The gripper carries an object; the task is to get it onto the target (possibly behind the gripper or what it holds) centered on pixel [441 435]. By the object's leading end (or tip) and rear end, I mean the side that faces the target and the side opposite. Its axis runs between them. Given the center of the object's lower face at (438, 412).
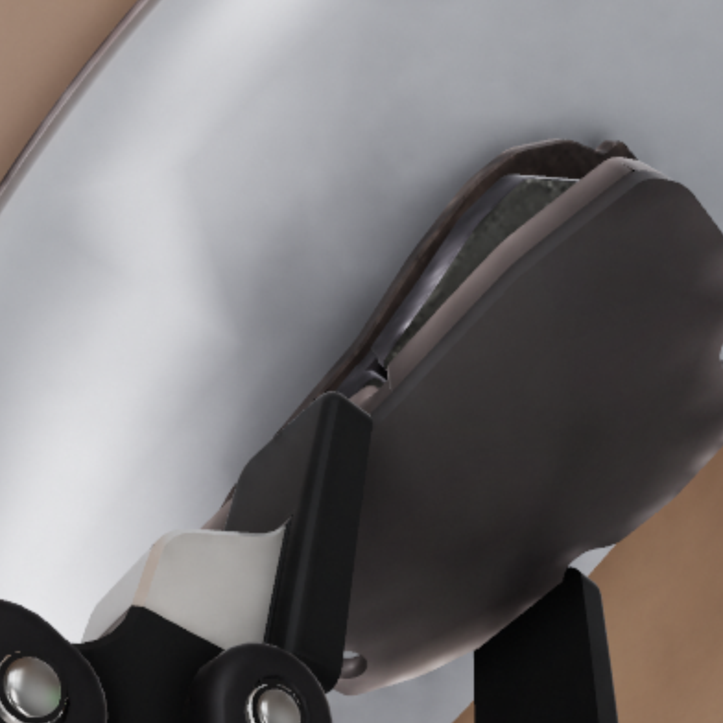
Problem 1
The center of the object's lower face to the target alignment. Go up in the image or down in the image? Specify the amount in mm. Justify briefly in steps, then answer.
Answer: Leading end at (438, 412), target at (441, 435)
Gap along the axis ≈ 11.5 mm
Pushed straight on, it lands at (415, 386)
Its miss has a component of 52.4 px up in the image
Scale that way ≈ 5.85 px/mm
Offset = 52.4 / 5.85 = 9.0 mm
Answer: Down, 9.0 mm
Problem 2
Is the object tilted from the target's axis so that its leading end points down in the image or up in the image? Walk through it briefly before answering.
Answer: Leading end at (438, 412)
10 mm back along its center line: (448, 449)
If it were straight, that would be at (463, 439)
The difference has a component of 9.5 px down in the image
At about 6.99 px/mm, that's 9.5 / 6.99 = 1.4 mm
Its rear end leans asin(1.4 / 10) = 8° that way, so its leading end points up in the image
Answer: Up
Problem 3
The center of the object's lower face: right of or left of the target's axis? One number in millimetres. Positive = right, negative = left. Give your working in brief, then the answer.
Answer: Leading end at (438, 412), target at (441, 435)
Gap along the axis ≈ 11.5 mm
Pushed straight on, it lands at (415, 386)
Its miss has a component of 24.7 px left
Scale that way ≈ 6.07 px/mm
Offset = 24.7 / 6.07 = 4.1 mm
Answer: -4.1
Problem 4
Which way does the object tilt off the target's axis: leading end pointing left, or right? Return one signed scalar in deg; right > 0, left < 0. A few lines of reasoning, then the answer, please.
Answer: Leading end at (438, 412)
10 mm back along its center line: (448, 449)
If it were straight, that would be at (463, 439)
The difference has a component of 14.4 px left
At about 7.33 px/mm, that's 14.4 / 7.33 = 2.0 mm
Its rear end leans asin(2.0 / 10) = 12° that way, so its leading end points right
Answer: 12
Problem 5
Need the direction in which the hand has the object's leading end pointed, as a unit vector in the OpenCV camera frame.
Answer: [-0.15, -0.55, 0.82]
